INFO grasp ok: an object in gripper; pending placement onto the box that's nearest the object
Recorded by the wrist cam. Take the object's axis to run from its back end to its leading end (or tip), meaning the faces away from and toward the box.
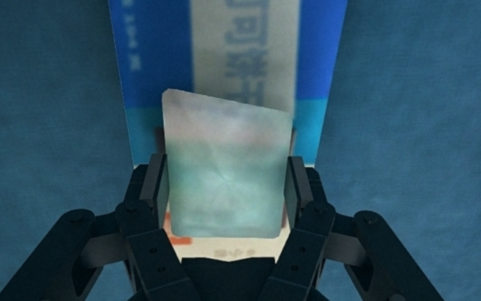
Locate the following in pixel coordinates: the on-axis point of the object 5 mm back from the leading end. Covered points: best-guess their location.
(228, 178)
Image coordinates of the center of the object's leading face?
(228, 172)
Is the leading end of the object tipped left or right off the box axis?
right
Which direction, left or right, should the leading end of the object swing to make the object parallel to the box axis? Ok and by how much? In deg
left, 3°
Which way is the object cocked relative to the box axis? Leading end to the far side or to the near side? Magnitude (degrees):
far side, 5°
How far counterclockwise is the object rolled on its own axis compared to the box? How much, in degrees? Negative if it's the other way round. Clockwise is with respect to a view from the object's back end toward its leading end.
0
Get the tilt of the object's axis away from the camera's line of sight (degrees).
37°
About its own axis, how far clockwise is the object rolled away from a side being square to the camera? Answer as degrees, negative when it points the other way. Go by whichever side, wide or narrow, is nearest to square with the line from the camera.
+1
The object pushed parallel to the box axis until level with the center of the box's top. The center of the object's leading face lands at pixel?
(226, 144)
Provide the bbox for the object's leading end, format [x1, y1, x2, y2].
[162, 88, 291, 236]
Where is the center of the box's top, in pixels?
(227, 143)
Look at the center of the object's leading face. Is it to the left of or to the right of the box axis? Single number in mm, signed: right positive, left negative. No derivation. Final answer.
-0.8
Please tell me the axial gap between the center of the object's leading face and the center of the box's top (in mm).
20.6 mm
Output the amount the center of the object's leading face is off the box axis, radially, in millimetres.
1.0 mm
